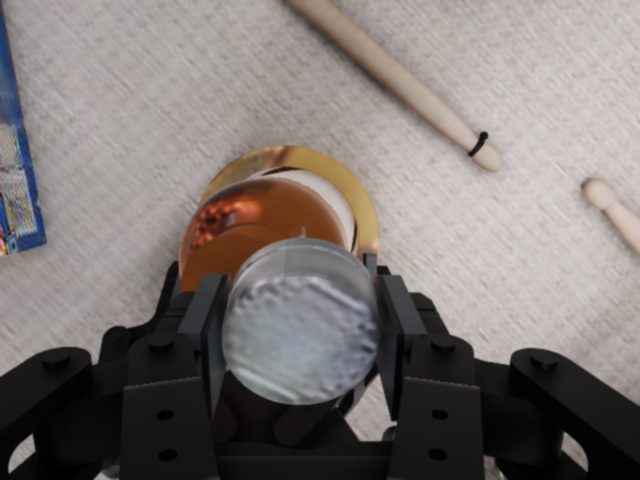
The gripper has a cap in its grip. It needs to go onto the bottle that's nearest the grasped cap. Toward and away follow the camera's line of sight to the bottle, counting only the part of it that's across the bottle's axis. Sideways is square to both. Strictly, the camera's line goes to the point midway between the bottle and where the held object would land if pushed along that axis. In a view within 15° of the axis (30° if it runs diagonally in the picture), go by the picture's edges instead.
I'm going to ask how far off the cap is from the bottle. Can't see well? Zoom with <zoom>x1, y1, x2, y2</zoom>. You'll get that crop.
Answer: <zoom>110, 110, 480, 480</zoom>
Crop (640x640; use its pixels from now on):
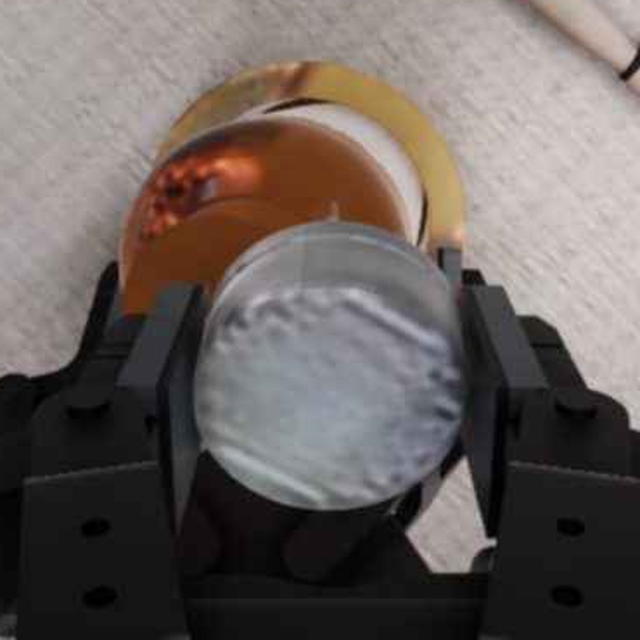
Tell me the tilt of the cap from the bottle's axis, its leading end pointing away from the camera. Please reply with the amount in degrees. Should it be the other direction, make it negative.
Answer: -13
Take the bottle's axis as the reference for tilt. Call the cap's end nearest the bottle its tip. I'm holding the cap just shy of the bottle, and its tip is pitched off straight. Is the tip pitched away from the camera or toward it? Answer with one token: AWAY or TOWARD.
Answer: TOWARD
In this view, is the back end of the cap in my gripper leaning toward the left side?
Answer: No
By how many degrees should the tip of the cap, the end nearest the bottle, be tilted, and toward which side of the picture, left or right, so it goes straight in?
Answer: 13° to the right
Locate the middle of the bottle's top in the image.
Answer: (218, 312)
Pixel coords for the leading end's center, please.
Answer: (333, 335)
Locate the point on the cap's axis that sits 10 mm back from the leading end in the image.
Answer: (333, 370)
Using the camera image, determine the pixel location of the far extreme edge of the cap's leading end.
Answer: (270, 424)
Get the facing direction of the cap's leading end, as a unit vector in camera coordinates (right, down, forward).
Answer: [-0.03, -0.43, 0.90]
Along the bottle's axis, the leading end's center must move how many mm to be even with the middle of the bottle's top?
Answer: 11.9 mm
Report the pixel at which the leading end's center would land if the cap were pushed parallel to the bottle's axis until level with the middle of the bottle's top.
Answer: (339, 317)
